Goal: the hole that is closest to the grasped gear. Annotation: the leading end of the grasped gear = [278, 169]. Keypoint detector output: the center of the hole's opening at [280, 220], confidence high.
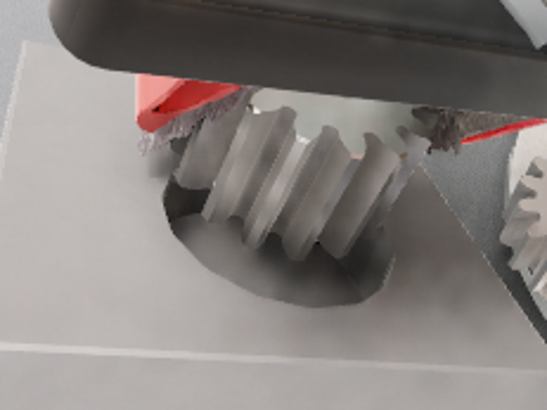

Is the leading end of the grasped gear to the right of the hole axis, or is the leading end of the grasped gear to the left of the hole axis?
Left
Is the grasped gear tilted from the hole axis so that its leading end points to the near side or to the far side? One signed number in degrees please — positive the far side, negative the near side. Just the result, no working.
+12
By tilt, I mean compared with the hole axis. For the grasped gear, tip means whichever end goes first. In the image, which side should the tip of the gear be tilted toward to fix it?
Right
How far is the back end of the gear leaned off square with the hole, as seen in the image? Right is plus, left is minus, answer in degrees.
5°
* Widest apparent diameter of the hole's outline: 241 px
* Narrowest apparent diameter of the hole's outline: 135 px
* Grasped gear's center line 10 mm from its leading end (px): [297, 131]
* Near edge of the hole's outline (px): [255, 294]
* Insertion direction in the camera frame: [-0.31, 0.89, 0.33]
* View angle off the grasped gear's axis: 49 deg
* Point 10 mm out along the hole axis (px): [297, 176]
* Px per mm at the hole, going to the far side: 2.9
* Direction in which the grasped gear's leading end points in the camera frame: [-0.36, 0.78, 0.52]
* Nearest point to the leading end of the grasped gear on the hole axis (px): [295, 180]
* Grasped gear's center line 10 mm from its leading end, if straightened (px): [295, 124]
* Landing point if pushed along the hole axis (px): [264, 209]
